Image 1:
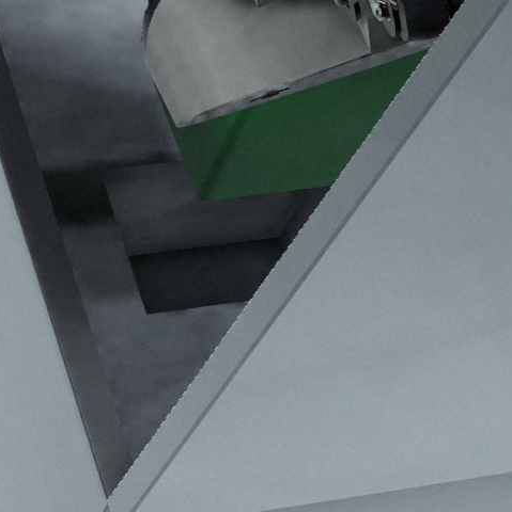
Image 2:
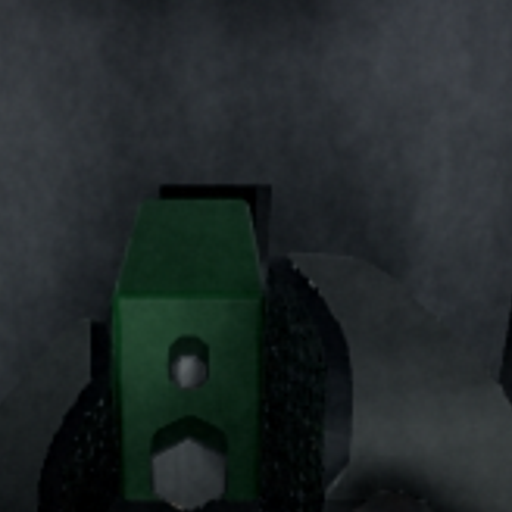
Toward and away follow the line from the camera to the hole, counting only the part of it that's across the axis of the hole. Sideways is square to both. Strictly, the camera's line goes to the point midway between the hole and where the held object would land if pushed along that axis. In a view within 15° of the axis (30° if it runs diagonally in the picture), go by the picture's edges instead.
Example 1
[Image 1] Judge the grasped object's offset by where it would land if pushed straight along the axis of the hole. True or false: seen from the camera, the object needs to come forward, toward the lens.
True
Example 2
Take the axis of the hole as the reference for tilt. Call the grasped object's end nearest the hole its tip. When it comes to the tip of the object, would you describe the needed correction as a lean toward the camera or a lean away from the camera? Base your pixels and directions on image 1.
Away
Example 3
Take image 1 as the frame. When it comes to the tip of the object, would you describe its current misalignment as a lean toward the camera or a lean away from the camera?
Toward
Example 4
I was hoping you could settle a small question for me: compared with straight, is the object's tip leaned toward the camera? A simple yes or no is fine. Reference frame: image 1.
Yes
